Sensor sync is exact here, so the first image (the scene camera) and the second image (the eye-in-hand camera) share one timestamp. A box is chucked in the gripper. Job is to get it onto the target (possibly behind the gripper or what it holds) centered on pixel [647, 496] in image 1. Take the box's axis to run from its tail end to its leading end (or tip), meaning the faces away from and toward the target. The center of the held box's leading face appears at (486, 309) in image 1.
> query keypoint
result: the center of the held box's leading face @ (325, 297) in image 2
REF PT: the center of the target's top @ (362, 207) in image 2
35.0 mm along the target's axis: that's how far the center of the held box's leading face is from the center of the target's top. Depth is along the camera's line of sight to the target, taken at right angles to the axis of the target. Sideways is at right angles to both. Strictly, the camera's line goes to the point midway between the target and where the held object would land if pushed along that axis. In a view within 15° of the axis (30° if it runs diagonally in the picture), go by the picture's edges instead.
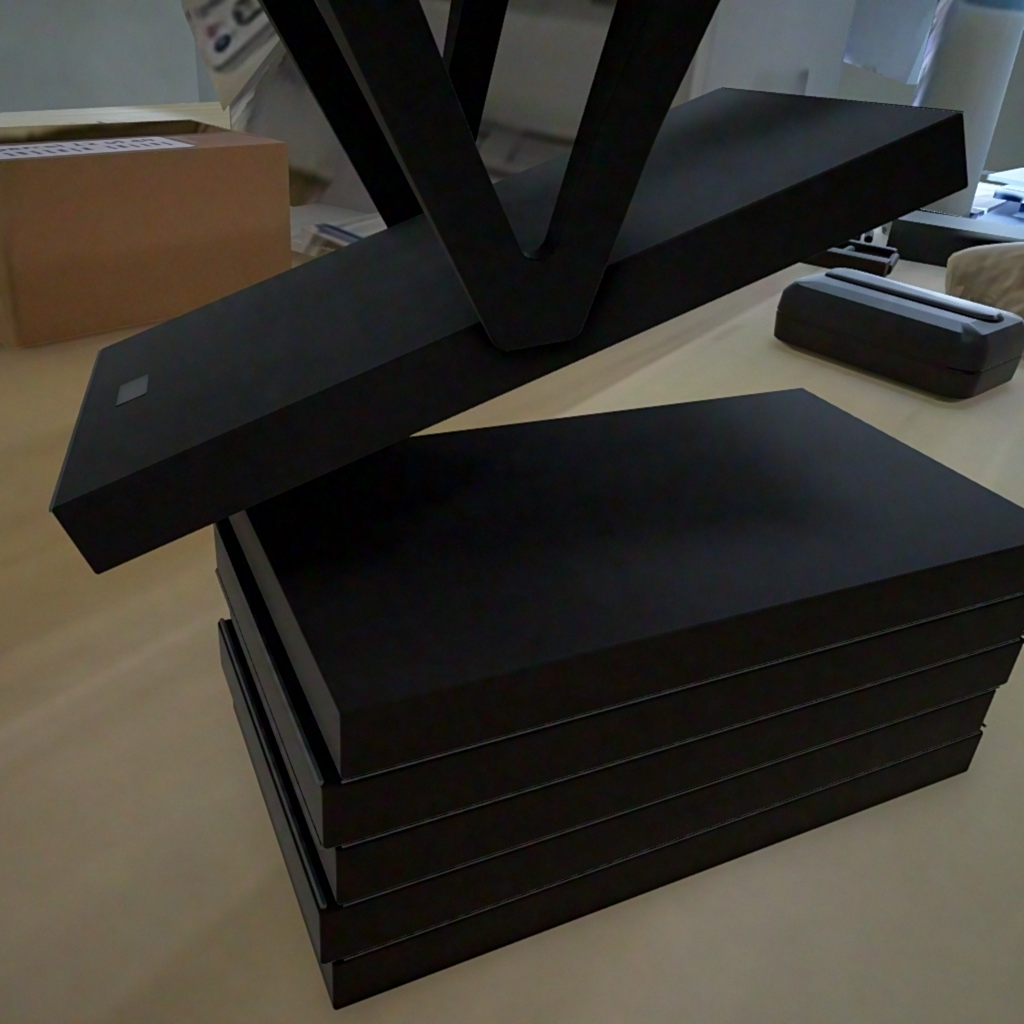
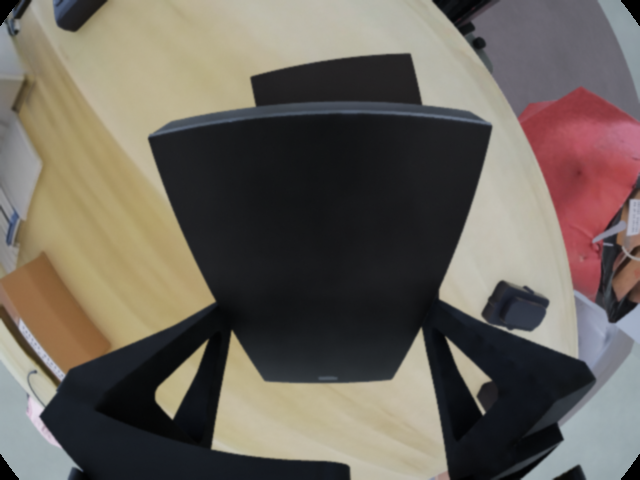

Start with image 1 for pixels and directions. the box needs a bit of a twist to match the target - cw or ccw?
ccw
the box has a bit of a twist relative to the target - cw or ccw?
cw
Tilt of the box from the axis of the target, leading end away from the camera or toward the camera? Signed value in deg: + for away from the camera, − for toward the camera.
+6
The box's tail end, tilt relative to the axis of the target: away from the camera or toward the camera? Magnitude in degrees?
Toward, 6°
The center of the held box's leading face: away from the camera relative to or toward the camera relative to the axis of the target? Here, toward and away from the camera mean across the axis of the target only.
Away
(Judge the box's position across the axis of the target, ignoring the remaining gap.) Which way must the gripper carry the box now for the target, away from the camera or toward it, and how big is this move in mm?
Toward the camera, 8.6 mm.
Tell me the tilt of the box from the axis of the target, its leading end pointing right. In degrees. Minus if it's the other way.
+22
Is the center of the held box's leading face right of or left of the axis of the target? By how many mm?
Left, 38.8 mm
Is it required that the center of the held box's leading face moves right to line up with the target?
Yes
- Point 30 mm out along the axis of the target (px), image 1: (669, 365)
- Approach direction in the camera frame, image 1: [-0.08, 0.87, 0.48]
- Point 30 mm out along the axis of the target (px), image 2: (375, 221)
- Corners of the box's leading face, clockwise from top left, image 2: (170, 121), (470, 110), (390, 362), (266, 364)
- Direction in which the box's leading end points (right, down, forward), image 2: [0.01, -0.66, 0.76]
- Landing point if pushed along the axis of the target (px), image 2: (322, 265)
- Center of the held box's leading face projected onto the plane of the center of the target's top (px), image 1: (476, 459)
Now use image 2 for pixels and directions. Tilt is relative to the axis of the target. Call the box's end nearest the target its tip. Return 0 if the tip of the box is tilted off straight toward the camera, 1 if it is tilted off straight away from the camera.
0
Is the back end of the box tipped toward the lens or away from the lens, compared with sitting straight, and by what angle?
Away from the lens, 21°
